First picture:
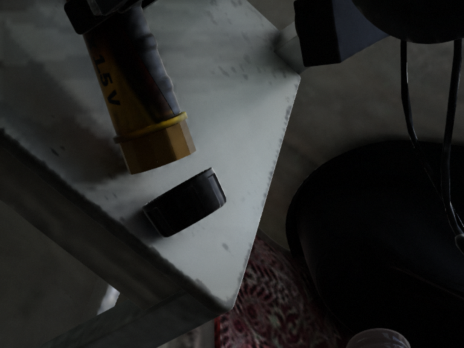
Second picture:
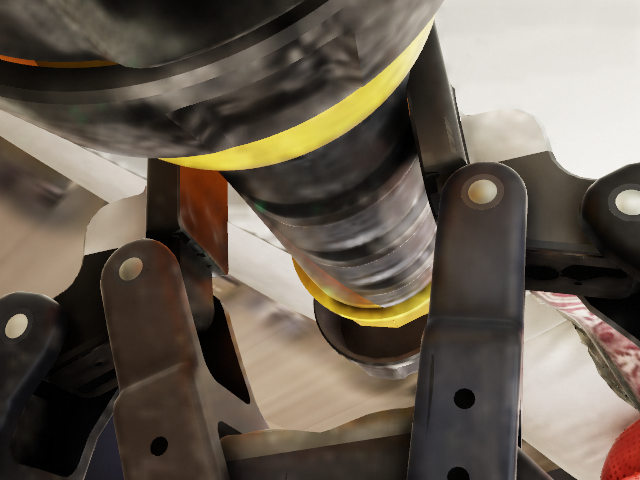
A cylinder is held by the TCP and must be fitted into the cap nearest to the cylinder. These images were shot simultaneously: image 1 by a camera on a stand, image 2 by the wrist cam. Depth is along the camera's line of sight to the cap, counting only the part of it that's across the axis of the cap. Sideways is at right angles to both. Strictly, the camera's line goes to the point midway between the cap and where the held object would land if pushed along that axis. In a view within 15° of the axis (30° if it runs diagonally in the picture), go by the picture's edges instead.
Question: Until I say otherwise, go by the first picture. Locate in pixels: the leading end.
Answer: (162, 162)

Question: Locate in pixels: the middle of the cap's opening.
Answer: (176, 186)

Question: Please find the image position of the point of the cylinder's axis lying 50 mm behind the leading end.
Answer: (136, 89)

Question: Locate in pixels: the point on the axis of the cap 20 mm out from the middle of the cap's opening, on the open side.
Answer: (160, 159)

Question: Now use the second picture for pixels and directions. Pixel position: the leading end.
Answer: (384, 259)

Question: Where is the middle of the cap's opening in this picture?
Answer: (384, 293)

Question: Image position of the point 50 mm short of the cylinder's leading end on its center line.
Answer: (357, 207)

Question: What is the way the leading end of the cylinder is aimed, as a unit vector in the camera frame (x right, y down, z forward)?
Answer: [0.23, 0.30, 0.93]

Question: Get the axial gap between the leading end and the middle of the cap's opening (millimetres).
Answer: 18 mm

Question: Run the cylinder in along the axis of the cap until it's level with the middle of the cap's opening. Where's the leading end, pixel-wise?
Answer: (395, 282)

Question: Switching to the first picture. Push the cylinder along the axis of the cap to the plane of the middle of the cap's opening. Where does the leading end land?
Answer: (176, 186)

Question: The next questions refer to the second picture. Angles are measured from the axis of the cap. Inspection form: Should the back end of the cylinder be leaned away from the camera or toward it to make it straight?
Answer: The back end should be leaned 11° away from the camera.

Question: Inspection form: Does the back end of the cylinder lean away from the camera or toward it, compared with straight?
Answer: The back end leans 11° toward the camera.

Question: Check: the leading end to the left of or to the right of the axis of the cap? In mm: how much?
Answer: right, 5 mm

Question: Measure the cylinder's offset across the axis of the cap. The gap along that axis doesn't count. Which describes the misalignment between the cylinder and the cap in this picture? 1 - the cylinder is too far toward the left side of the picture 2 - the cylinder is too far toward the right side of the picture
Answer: 2

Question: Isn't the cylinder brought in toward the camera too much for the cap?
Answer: No

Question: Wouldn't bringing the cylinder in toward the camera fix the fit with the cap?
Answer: Yes

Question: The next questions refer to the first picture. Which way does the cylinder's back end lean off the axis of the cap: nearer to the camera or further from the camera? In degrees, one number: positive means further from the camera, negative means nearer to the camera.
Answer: -6

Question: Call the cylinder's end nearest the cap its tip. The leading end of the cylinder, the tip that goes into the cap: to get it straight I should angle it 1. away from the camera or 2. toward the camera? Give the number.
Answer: 2
